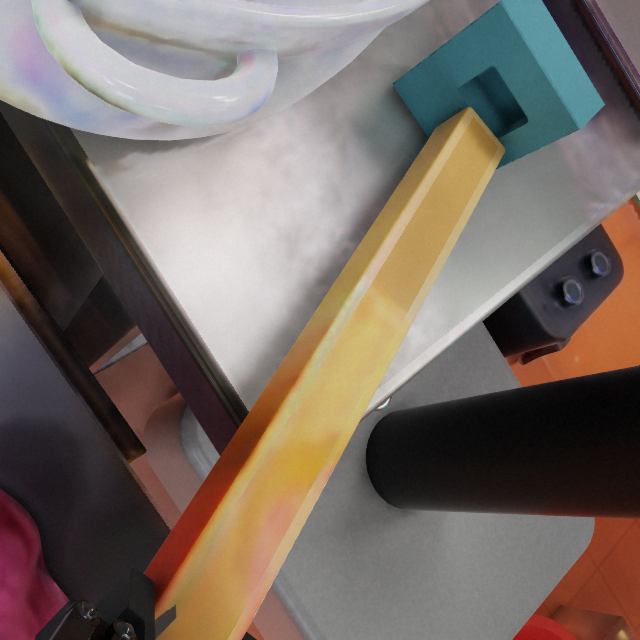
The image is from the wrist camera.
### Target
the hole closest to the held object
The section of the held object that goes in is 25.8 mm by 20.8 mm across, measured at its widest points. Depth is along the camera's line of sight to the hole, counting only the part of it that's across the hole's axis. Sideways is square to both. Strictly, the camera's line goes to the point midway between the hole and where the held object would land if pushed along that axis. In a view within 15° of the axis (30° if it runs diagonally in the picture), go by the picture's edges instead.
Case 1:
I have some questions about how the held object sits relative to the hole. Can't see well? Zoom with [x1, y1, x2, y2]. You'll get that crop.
[250, 0, 540, 290]
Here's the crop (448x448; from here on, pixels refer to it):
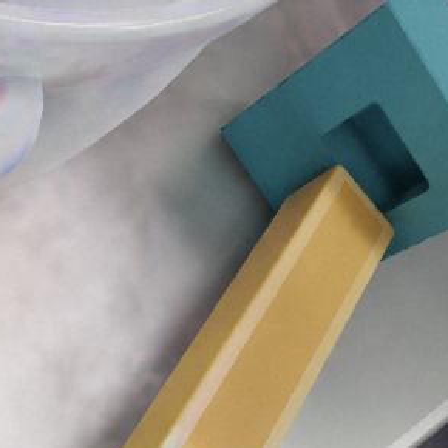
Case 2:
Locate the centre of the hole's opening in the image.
(374, 162)
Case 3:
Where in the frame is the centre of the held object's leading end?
(341, 212)
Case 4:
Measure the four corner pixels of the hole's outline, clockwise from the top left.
(319, 137), (376, 99), (432, 188), (373, 219)
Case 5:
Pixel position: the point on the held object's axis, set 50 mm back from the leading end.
(276, 322)
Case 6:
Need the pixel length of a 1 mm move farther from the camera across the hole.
3.1
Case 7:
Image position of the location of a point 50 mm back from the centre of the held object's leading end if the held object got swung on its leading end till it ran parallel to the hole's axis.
(237, 304)
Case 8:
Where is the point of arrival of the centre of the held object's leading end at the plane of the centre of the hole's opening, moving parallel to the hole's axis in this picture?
(348, 206)
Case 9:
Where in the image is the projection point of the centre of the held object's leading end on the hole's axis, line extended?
(368, 167)
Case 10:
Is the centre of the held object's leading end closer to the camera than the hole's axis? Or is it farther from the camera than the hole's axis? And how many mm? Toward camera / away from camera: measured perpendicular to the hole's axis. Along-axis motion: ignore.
Farther, 16.9 mm
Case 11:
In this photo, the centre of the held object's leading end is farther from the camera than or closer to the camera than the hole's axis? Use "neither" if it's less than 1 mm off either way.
Farther
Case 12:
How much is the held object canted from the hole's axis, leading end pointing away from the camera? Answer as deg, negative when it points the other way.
6
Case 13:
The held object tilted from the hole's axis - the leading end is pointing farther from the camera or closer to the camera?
Farther
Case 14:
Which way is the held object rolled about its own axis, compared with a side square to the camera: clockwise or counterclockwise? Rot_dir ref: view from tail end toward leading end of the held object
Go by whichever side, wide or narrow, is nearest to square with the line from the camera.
Clockwise
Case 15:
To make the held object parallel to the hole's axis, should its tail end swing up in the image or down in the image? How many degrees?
Up, 11°
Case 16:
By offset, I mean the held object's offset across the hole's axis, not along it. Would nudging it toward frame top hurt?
No
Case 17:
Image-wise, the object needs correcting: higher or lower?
Higher
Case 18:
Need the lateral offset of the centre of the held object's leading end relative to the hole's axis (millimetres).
17.4 mm
